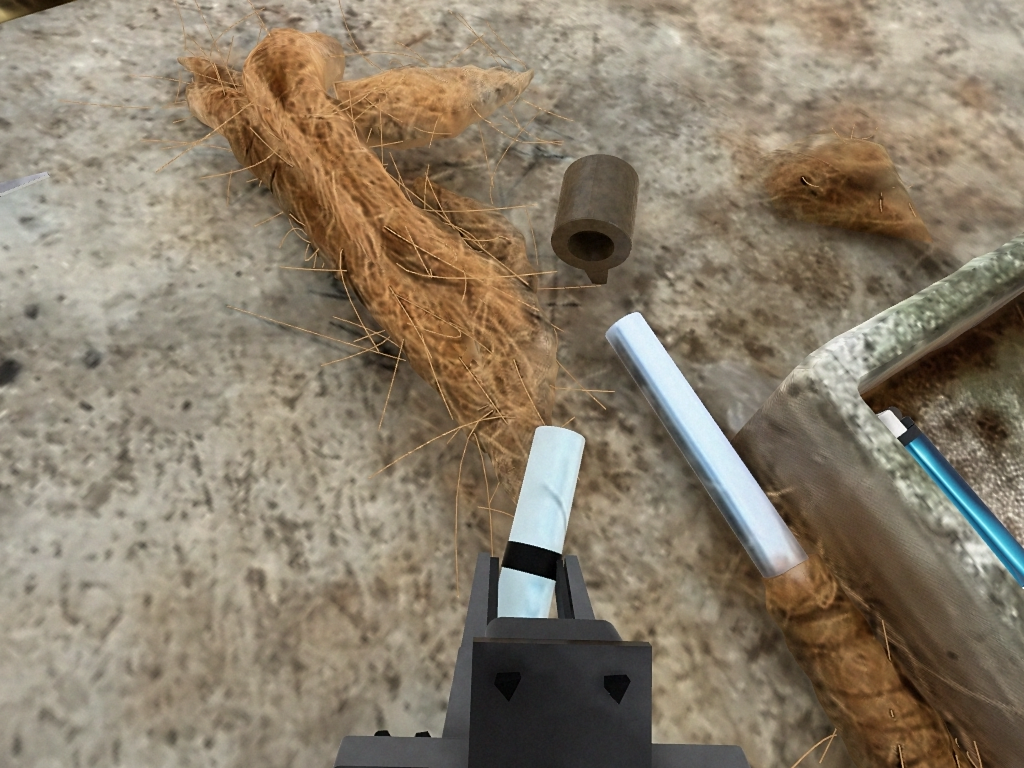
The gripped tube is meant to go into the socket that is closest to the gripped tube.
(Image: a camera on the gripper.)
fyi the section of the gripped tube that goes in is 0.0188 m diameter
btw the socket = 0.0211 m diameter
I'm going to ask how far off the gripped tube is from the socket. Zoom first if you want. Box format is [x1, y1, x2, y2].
[230, 40, 820, 630]
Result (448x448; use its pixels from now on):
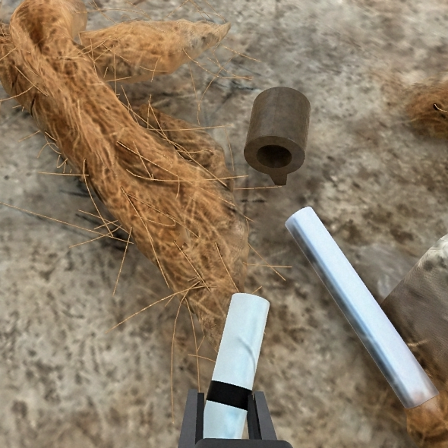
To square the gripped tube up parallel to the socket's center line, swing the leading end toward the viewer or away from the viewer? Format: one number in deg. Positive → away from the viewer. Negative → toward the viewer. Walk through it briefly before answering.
If it were straight, the gripped tube would be seen about 71° from end-on
It's seen about 74° from end-on
Its back end leans 74 - 71 = 3° away from the viewer, so its leading end points toward the viewer
=> 3
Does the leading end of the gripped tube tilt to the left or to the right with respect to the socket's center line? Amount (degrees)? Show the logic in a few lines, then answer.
Leading end at (250, 299)
50 mm back along its center line: (227, 403)
If it were straight, that would be at (234, 404)
The difference has a component of 6.6 px to the left
At about 2.24 px/mm, that's 6.6 / 2.24 = 2.9 mm
Its back end leans asin(2.9 / 50) = 3° that way, so its leading end points to the right
=> right, 3°
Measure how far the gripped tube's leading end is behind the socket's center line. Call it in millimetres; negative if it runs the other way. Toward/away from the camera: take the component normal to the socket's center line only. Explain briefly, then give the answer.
Leading end at (250, 299), socket at (273, 156)
Gap along the axis ≈ 91.5 mm
Pushed straight in, it lands at (274, 152)
Its miss has a component of 4.3 px toward the viewer
Scale that way ≈ 1.11 px/mm
Offset = 4.3 / 1.11 = 3.9 mm
=> -3.9
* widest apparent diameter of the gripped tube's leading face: 39 px
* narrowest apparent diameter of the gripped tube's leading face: 10 px
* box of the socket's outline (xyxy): [255, 144, 292, 168]
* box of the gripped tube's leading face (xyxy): [232, 292, 270, 306]
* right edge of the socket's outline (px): (291, 159)
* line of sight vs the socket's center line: 51°
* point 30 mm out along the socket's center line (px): (266, 199)
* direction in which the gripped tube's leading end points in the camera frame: [0.24, -0.91, 0.34]
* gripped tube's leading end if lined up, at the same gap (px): (250, 302)
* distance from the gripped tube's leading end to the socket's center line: 3.9 mm
